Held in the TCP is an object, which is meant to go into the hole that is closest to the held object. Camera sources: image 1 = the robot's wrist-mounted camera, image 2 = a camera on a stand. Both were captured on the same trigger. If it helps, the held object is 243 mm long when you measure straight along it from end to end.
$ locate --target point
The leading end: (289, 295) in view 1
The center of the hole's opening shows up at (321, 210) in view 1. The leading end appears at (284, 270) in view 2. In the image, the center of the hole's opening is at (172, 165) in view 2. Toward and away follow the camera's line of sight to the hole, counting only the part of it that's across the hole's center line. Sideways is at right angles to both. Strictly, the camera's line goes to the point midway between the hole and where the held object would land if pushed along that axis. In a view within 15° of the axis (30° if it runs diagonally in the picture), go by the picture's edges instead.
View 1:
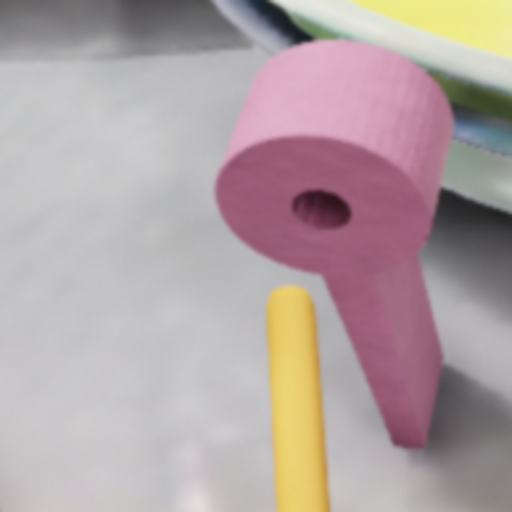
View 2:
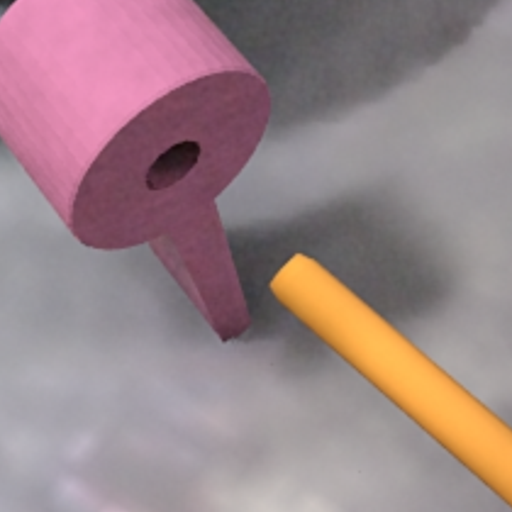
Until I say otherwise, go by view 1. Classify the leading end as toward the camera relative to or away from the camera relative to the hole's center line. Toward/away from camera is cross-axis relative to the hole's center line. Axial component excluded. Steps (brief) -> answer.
View 1: leading end at (289, 295), hole at (321, 210)
View 2: leading end at (284, 270), hole at (172, 165)
Let g be the gap along the axis, d the offset away from view 1's camera, and s the offset to the right in view 1
s ≈ -1.0 mm
In view 1 it looks 13.1 mm out along the axis: 0.72 g + 0.7 d = 13.1
In view 2 it looks 2.5 mm across the axis (right is positive): -0.56 d + 0.83 s = 2.5
Solving: g = 24.0 mm, d = -5.9 mm
So: toward

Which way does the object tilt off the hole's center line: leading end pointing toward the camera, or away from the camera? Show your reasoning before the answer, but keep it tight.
If it were straight, the object would be seen about 51° from end-on
It's seen about 58° from end-on
Its rear end leans 58 - 51 = 7° away from the camera, so its leading end points toward the camera
So: toward

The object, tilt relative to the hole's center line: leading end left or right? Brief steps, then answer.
Leading end at (289, 295)
30 mm back along its center line: (301, 485)
If it were straight, that would be at (241, 467)
The difference has a component of 63.8 px right
At about 7.95 px/mm, that's 63.8 / 7.95 = 8.0 mm
Its rear end leans asin(8.0 / 30) = 15° that way, so its leading end points left
So: left
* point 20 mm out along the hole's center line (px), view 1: (295, 301)
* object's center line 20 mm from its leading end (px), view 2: (410, 380)
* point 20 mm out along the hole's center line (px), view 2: (260, 272)
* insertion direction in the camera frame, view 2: [-0.52, -0.75, 0.40]
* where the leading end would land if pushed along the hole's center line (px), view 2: (174, 138)
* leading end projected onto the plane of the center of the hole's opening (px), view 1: (322, 184)

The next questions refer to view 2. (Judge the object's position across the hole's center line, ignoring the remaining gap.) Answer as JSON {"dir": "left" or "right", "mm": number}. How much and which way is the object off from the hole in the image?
{"dir": "right", "mm": 2.5}

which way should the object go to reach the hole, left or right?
left
